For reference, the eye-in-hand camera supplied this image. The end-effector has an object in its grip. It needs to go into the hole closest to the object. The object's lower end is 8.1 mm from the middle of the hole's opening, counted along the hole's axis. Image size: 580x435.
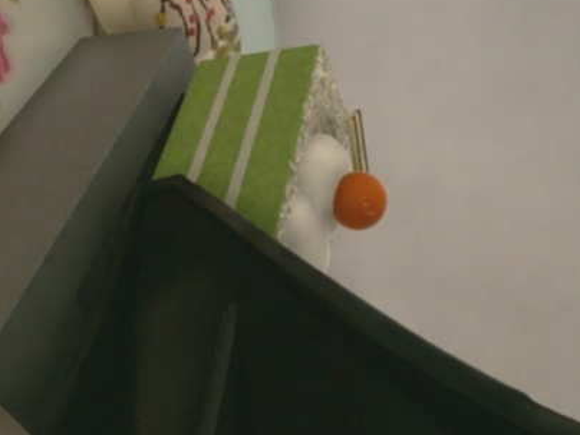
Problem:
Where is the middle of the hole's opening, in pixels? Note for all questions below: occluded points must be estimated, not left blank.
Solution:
[161, 222]
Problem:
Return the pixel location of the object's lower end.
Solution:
[185, 196]
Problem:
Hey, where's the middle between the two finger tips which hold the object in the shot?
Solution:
[231, 226]
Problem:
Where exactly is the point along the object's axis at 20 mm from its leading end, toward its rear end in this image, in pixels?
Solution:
[264, 195]
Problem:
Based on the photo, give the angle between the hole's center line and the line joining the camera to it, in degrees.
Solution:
62°
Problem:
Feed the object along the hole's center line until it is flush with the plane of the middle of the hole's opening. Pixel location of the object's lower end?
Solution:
[154, 196]
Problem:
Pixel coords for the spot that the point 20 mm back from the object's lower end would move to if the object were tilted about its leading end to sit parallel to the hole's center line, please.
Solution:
[268, 195]
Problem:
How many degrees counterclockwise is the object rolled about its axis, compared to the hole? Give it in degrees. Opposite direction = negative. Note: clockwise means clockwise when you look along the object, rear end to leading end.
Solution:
10
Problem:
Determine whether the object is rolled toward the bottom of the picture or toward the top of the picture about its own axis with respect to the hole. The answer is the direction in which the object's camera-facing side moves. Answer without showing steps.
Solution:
down
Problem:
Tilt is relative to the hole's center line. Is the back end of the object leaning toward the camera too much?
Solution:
Yes
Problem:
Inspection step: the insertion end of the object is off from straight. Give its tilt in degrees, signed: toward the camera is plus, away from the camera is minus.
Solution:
-6°
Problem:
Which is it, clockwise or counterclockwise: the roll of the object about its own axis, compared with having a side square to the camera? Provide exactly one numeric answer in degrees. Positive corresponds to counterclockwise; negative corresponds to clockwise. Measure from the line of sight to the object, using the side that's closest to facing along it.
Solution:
-35
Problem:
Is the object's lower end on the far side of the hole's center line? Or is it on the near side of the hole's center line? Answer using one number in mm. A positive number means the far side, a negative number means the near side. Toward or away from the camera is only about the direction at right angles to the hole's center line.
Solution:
-3.4
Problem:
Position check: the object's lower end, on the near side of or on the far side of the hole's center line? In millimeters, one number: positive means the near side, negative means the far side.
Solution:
3.4
